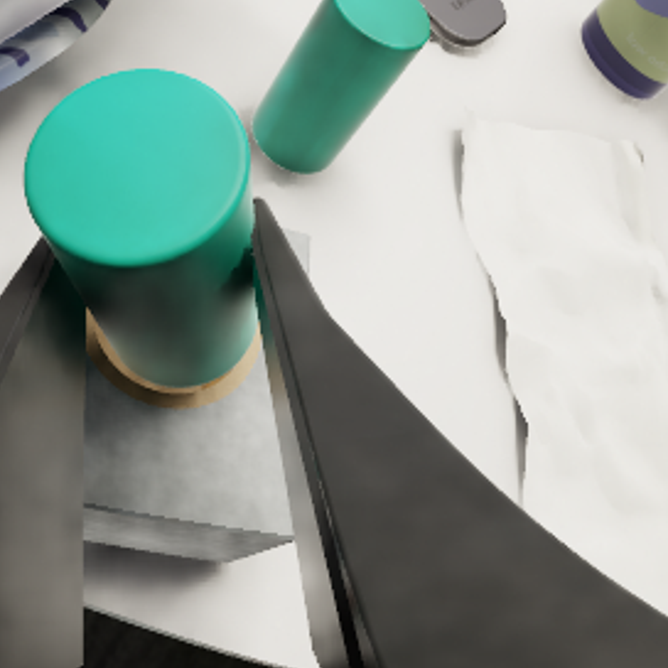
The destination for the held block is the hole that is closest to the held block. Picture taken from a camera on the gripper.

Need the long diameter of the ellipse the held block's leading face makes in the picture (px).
152 px
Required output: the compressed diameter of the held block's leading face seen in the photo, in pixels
141 px
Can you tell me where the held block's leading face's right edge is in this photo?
(259, 315)
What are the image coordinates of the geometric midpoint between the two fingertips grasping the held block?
(154, 220)
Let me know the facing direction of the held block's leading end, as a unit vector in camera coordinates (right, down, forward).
[0.08, 0.43, 0.90]
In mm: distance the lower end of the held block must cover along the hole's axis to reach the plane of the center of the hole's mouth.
7.7 mm
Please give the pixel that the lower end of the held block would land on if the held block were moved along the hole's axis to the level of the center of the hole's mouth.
(171, 330)
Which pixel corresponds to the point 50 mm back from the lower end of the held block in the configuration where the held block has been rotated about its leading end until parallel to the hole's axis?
(281, 178)
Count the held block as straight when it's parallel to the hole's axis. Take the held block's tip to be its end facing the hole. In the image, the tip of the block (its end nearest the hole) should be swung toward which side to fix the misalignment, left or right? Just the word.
left
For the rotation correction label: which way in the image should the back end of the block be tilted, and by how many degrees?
Right, 22°
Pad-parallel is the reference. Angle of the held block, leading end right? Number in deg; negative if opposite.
0
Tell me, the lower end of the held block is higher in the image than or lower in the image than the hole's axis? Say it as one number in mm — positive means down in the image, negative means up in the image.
2.8
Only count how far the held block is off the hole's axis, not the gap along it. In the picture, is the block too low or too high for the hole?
It's too low in the picture.
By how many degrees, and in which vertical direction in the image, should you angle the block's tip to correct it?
5° down
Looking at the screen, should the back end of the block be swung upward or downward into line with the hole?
upward
